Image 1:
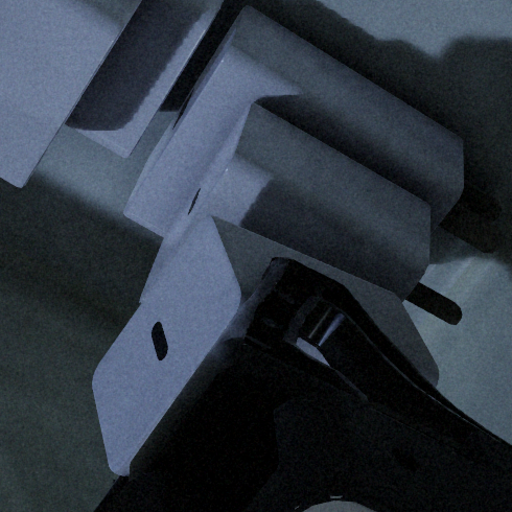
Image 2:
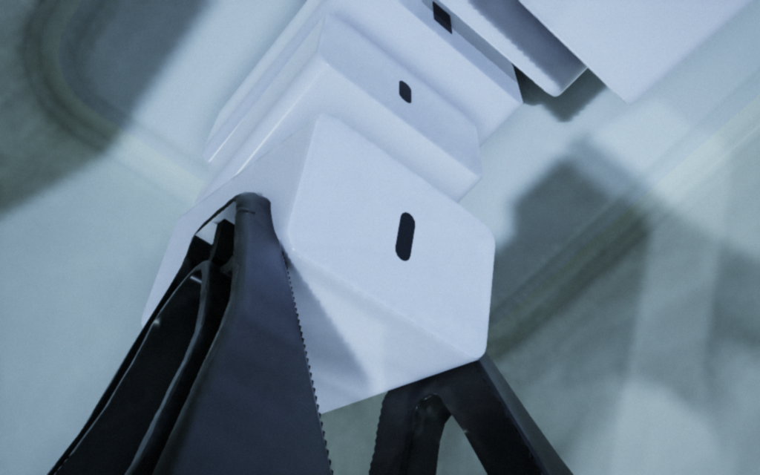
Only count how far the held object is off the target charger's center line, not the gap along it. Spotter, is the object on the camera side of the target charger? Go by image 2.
Yes

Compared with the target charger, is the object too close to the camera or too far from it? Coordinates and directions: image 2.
Too close

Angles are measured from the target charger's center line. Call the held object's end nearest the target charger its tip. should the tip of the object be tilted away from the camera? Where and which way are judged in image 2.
yes

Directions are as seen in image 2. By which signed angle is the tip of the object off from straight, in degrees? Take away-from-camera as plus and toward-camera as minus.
-22°

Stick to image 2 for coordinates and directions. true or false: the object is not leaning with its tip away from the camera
true

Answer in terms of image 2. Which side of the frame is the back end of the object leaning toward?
Left

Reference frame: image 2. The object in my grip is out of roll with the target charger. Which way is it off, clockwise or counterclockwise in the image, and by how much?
Clockwise, by 5°.

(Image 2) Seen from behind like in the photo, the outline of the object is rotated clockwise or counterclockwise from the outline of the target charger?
clockwise

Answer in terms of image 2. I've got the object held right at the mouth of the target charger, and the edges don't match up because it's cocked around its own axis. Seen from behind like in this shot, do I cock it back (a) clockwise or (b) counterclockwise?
b
